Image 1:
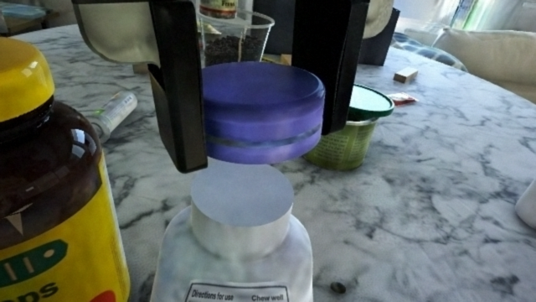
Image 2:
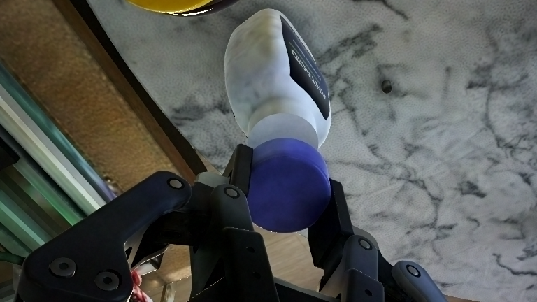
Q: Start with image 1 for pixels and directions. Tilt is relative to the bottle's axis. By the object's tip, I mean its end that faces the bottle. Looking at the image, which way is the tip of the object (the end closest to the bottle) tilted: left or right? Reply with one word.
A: right
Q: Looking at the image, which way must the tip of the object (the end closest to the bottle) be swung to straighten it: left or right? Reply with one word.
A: left
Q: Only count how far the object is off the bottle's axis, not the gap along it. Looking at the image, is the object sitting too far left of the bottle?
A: No
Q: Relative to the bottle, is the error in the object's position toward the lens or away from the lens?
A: Toward the lens
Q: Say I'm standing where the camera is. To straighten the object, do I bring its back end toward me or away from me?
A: Toward
